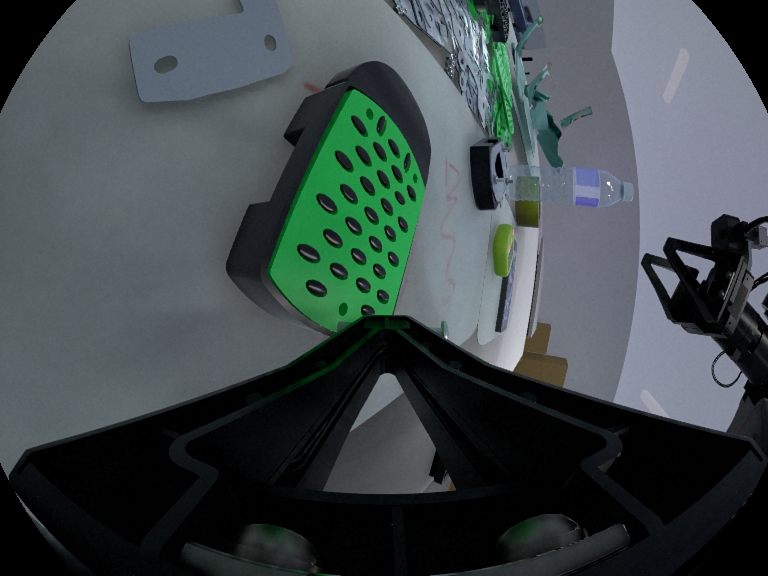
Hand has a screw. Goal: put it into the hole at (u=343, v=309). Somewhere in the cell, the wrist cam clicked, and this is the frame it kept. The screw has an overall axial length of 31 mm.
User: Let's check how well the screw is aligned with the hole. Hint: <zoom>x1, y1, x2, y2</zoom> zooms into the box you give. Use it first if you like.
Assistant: <zoom>290, 280, 390, 380</zoom>
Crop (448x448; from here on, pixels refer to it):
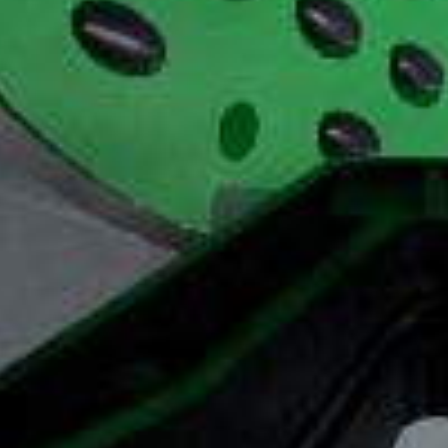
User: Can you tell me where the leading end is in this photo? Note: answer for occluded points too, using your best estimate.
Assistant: [219, 213]
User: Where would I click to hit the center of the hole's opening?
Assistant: [238, 131]
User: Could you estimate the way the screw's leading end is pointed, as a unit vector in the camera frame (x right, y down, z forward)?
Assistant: [-0.99, -0.05, 0.13]
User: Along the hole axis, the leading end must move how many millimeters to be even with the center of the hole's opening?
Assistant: 4.2 mm
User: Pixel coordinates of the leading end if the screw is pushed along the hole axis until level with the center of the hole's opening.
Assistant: [171, 200]
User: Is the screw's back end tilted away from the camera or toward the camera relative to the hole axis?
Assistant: away
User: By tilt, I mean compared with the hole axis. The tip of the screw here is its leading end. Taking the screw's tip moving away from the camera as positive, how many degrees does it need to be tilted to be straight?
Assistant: 23°
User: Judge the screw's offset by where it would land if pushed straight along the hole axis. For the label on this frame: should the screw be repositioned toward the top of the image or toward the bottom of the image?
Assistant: Top
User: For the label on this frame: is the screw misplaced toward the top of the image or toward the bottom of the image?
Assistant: Bottom
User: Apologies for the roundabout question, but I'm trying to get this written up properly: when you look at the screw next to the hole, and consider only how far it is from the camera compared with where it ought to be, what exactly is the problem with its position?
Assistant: It's too close to the camera
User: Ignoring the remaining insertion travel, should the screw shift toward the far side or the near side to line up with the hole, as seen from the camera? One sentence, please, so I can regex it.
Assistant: It should shift toward the far side.
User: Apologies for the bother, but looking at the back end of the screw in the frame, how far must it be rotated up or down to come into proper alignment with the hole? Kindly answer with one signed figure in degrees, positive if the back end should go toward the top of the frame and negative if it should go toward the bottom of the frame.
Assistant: -9°
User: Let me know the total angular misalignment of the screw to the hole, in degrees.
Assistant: 25
